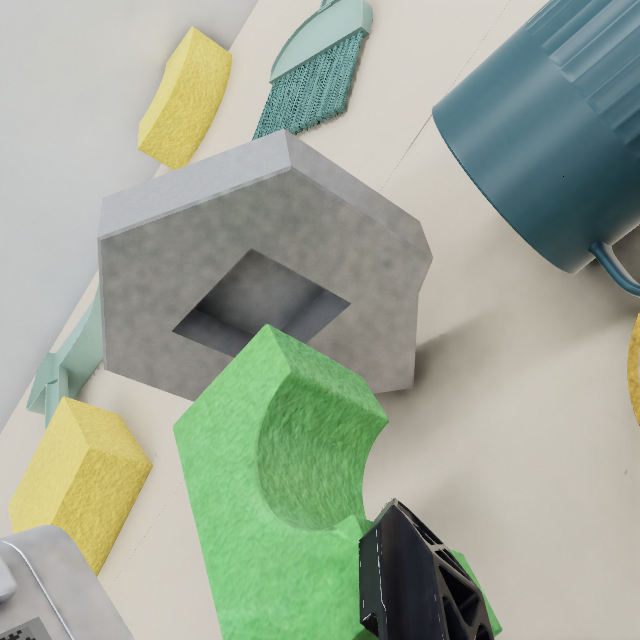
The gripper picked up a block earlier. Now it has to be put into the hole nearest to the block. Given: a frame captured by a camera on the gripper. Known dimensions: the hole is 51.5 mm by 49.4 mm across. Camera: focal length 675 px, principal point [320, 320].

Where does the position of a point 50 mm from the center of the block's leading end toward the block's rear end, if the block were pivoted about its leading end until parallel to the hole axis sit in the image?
[285, 533]
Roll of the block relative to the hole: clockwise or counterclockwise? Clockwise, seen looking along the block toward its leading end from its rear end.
Clockwise
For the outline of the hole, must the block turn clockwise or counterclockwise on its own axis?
Counterclockwise
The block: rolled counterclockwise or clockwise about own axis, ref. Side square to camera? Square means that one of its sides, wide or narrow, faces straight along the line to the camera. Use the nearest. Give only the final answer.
Counterclockwise
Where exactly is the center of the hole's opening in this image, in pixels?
[262, 317]
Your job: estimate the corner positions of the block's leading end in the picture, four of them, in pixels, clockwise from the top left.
[266, 321], [364, 374], [274, 463], [171, 425]
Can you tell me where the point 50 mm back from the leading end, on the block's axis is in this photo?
[317, 514]
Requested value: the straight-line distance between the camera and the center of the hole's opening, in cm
26.3 cm
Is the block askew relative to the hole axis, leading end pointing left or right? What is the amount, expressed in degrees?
Left, 12°
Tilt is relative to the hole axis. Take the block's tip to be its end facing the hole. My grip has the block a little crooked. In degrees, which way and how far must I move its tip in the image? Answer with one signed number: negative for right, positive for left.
-12°
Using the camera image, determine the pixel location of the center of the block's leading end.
[271, 399]
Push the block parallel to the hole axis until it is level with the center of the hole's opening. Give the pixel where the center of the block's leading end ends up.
[262, 317]
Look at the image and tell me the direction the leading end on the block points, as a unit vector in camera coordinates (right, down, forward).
[-0.33, -0.60, 0.73]
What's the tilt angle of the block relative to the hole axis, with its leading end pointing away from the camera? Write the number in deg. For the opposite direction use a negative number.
7
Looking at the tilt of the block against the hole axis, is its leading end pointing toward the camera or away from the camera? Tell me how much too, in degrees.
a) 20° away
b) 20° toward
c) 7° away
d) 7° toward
c
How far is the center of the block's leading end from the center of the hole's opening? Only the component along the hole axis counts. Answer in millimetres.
39.4 mm
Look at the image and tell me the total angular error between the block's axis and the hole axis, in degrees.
14°
